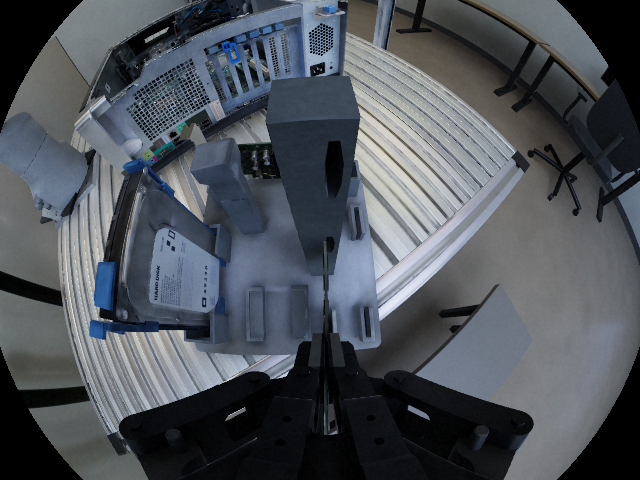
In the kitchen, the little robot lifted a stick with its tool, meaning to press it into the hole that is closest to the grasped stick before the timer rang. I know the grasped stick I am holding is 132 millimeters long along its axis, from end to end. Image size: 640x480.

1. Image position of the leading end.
(325, 247)
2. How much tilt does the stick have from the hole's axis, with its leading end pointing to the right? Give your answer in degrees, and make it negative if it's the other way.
3
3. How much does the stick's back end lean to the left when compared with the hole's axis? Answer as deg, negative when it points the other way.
3
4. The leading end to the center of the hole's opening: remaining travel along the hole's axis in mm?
1.8 mm
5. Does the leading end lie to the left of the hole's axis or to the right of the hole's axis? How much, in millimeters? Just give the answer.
left, 3.1 mm
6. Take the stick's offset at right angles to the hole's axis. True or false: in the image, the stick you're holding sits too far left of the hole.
True
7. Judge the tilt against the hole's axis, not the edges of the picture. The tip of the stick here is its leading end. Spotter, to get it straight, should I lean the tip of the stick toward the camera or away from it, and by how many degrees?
Away from the camera, 2°
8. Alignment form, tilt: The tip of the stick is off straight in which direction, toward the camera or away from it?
The tip is off straight by 2° toward the camera.
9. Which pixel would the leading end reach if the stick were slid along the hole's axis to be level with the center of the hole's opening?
(324, 245)
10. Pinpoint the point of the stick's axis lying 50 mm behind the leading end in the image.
(325, 327)
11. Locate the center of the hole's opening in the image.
(329, 245)
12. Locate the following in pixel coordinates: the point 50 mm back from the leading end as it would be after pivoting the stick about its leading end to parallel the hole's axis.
(329, 327)
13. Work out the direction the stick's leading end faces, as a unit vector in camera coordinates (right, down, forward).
[0.00, -0.95, 0.30]
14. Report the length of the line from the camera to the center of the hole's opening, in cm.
15.1 cm
